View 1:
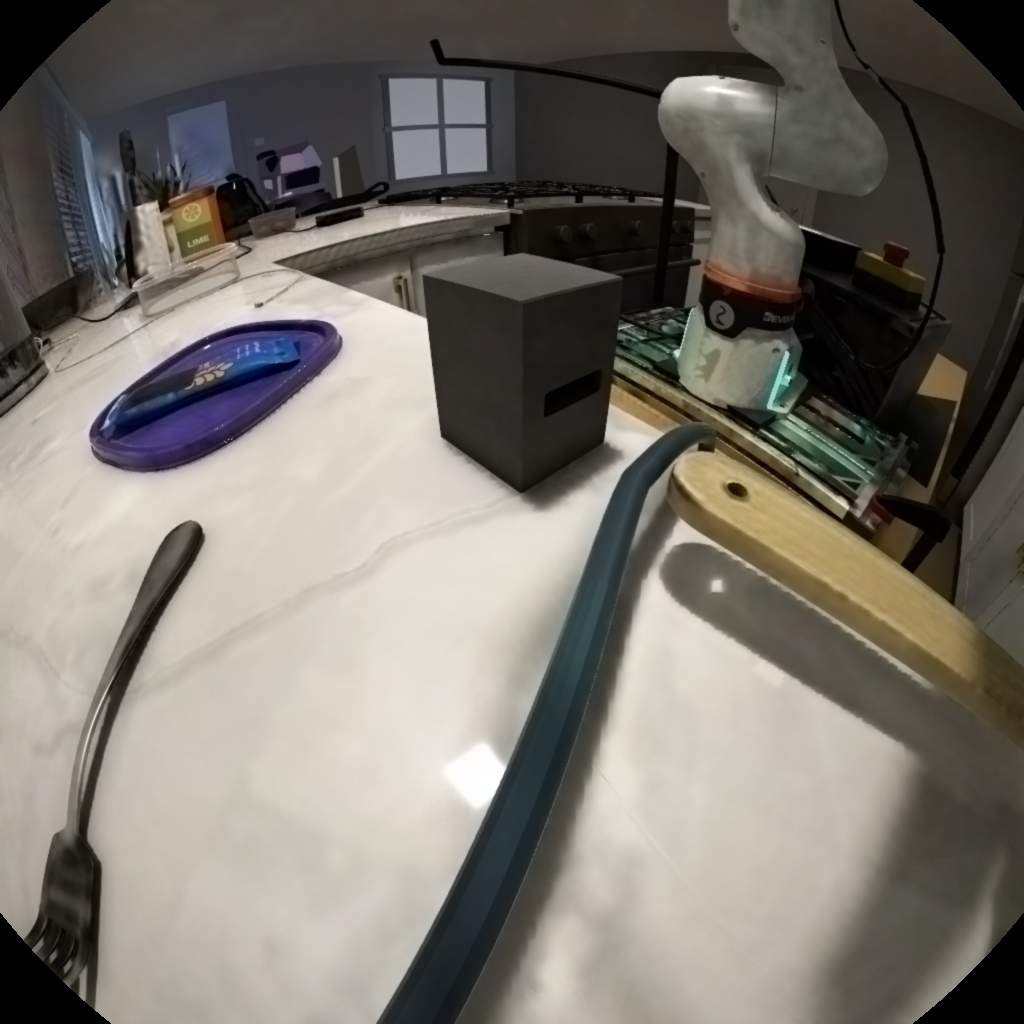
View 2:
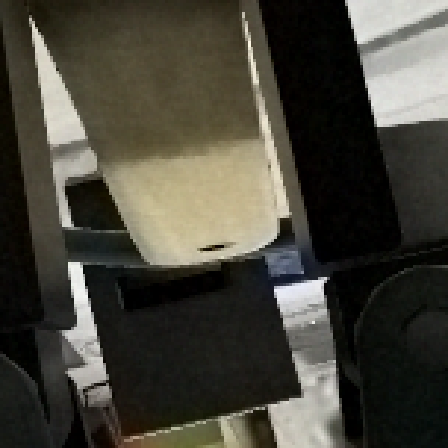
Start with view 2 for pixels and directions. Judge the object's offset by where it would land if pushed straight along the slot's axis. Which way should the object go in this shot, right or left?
It should go left.

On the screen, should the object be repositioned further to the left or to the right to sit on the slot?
It should be repositioned further to the left.

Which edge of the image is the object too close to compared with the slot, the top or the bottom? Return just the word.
top

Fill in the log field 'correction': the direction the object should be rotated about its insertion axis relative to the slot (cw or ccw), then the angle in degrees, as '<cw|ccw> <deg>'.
ccw 3

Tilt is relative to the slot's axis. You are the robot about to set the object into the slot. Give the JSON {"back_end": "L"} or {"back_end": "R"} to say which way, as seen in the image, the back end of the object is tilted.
{"back_end": "L"}
